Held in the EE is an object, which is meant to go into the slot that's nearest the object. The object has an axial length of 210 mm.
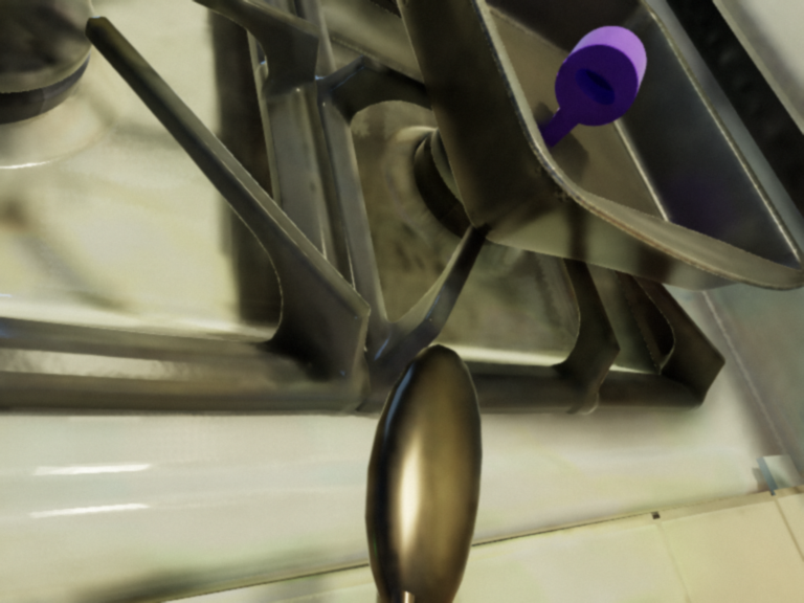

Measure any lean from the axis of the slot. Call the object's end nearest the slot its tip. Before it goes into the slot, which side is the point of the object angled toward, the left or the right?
It's angled toward the left.
